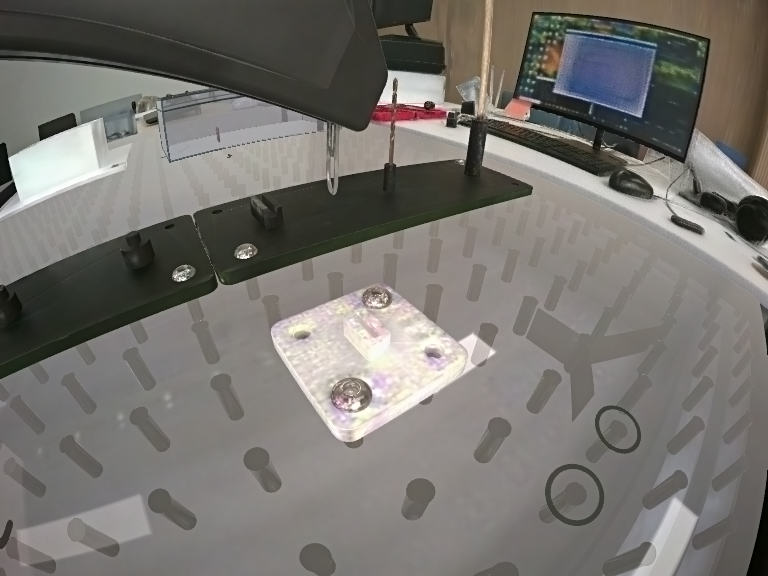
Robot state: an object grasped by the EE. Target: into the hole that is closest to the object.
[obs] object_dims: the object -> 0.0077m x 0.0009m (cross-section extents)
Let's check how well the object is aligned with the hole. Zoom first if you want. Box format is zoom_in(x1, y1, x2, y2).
zoom_in(160, 80, 450, 370)
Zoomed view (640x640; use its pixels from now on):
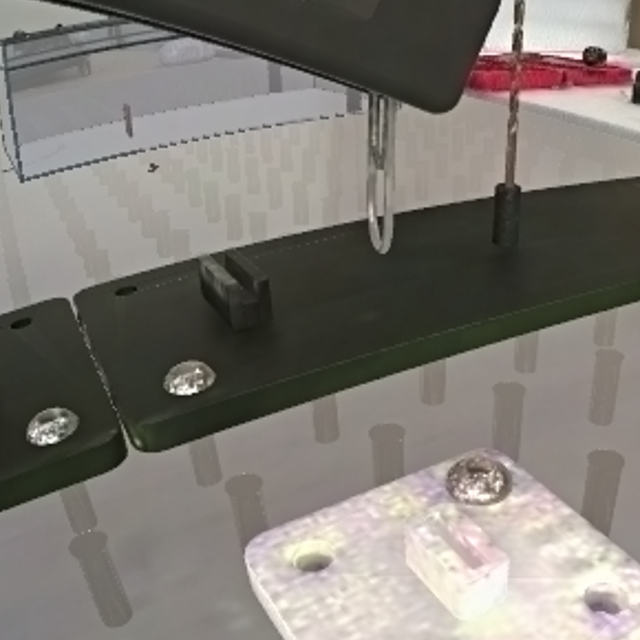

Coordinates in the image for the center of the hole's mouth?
(455, 538)

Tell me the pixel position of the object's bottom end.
(379, 251)

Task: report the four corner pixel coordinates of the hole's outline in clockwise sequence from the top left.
(423, 518), (439, 511), (490, 560), (472, 568)

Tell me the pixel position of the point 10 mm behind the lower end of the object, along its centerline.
(380, 144)

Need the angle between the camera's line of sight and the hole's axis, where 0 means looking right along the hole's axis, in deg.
47°

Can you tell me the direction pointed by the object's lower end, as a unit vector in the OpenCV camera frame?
[-0.07, 0.81, 0.58]

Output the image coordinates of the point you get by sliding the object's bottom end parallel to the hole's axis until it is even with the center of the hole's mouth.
(389, 520)

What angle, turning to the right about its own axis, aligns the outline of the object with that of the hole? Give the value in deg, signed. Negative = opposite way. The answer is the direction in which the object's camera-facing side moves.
16

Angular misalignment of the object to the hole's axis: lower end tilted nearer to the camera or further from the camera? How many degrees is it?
Nearer, 1°

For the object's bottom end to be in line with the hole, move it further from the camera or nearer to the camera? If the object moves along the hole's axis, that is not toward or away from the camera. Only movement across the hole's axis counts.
Nearer

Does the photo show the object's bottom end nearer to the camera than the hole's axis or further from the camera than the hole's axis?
Further
